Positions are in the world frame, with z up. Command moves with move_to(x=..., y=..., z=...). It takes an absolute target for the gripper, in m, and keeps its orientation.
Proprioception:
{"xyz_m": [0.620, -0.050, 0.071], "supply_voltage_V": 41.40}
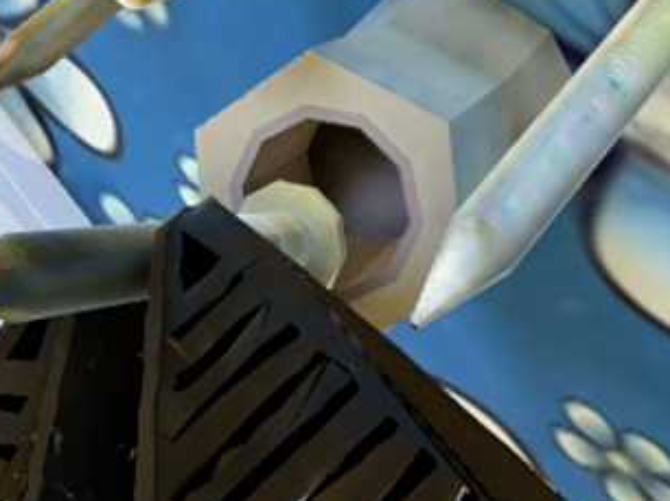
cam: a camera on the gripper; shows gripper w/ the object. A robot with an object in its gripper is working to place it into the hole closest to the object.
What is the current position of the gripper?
[0.620, -0.050, 0.071]
